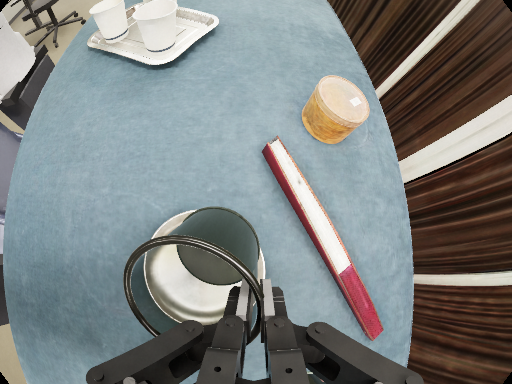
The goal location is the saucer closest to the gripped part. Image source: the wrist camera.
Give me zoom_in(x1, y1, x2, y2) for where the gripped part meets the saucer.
zoom_in(50, 74, 360, 384)
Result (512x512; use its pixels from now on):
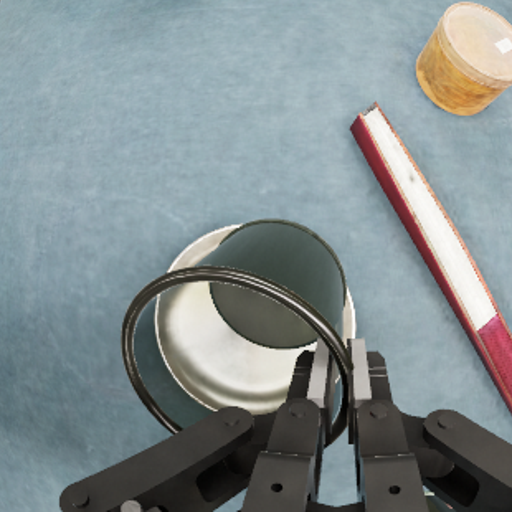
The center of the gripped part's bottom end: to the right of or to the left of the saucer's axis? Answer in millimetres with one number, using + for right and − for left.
+15.4
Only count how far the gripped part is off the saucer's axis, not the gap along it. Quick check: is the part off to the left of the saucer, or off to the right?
It's off to the right.
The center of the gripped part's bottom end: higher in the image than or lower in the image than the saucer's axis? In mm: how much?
Higher, 27.1 mm
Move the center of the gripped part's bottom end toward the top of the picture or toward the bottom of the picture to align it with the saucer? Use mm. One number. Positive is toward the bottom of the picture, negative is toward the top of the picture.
+27.1
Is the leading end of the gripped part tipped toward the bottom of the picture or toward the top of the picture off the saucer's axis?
Up
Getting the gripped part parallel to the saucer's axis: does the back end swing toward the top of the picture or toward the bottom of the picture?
Up
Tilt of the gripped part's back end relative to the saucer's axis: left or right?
Left
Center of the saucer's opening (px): (252, 325)
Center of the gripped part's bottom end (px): (275, 286)
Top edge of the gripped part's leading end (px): (271, 217)
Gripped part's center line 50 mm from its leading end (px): (254, 326)
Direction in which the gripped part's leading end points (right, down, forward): [0.04, -0.13, 0.99]
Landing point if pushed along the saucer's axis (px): (275, 287)
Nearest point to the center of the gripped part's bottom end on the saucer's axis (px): (249, 330)
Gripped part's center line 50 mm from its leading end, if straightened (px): (275, 286)
